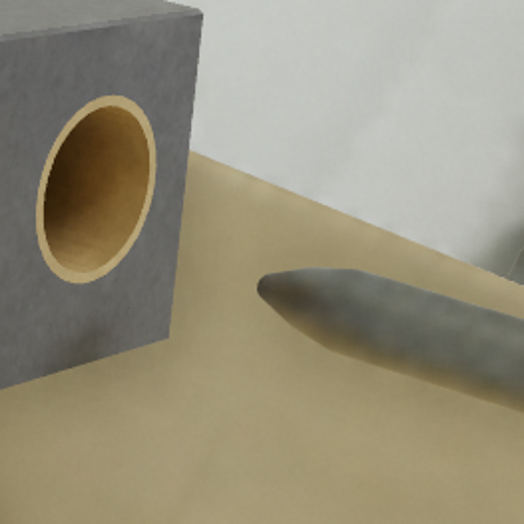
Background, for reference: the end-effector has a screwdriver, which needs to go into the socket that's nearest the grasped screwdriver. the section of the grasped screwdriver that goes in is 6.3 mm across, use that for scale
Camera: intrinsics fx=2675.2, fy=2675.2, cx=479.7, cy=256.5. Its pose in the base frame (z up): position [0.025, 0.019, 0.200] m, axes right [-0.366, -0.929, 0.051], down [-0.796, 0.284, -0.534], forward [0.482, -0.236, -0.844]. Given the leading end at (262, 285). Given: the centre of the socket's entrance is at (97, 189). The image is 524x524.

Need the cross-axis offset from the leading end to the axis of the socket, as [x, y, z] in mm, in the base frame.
[0.9, 3.1, 8.6]
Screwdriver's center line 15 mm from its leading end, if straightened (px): (439, 337)
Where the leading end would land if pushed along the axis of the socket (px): (150, 252)
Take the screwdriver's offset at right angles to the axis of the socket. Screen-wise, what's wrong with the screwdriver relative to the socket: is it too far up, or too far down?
It's too far down on the screen.
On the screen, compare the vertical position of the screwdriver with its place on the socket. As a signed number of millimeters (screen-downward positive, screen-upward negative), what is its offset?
+3.3 mm
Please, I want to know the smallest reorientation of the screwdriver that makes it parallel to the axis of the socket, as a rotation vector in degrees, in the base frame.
[0, 0, 0]
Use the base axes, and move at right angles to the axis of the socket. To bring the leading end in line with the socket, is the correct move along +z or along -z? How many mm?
+z, 8.6 mm
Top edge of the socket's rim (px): (122, 107)
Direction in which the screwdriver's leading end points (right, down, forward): [-0.86, -0.24, 0.46]
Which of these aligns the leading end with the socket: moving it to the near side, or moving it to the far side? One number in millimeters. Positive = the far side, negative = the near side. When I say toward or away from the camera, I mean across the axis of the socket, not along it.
-8.6
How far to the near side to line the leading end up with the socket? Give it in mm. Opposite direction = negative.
8.6
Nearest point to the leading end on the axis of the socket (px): (212, 222)
